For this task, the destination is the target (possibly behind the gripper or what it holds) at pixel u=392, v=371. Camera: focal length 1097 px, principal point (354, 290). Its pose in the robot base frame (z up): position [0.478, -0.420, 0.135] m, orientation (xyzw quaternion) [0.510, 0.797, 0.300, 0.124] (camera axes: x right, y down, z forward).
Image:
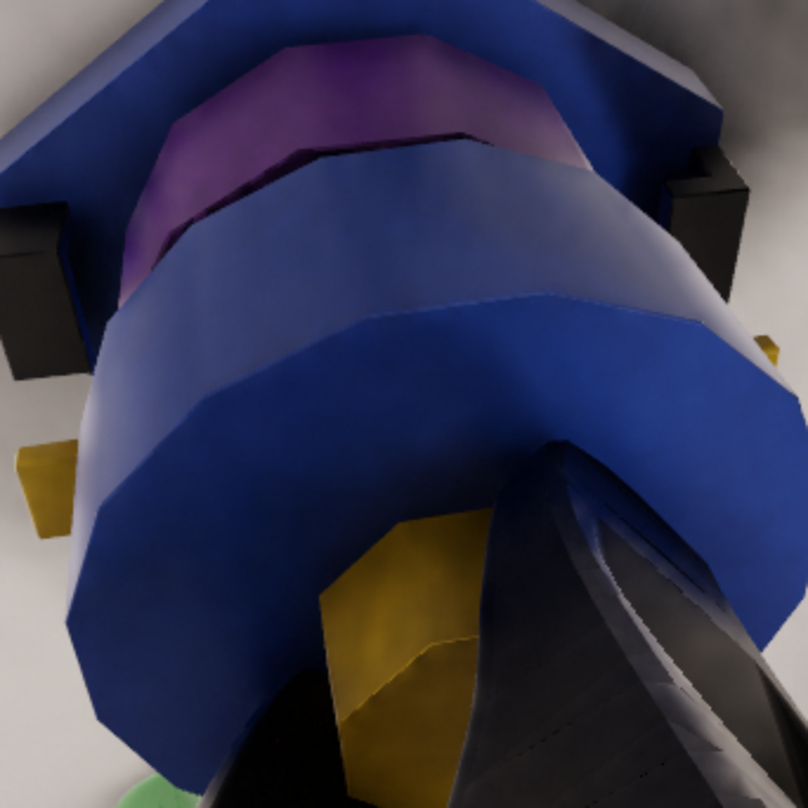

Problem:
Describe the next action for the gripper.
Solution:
Tilt the gripped lid's rear end 3 deg left and 3 deg away from the camera, pivoting on its leading end. Move the gripped lid 3 mm toward the camera. Then slide it straight on.
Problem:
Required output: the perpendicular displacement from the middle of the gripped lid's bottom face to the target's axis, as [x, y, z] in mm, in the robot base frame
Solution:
[-2.0, -1.9, 0.0]
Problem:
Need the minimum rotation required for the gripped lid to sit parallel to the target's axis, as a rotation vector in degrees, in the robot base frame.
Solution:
[1, 4, 0]
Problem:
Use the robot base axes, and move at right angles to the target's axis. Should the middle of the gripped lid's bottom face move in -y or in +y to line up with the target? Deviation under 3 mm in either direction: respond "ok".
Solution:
ok
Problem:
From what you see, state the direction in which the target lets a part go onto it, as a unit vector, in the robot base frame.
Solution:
[0.00, 0.00, -1.00]
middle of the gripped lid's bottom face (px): (406, 425)
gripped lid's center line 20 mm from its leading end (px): (445, 558)
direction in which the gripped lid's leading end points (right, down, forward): [-0.15, -0.55, 0.82]
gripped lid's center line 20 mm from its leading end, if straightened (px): (435, 567)
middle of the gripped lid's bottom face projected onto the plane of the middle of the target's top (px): (398, 387)
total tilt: 4 deg
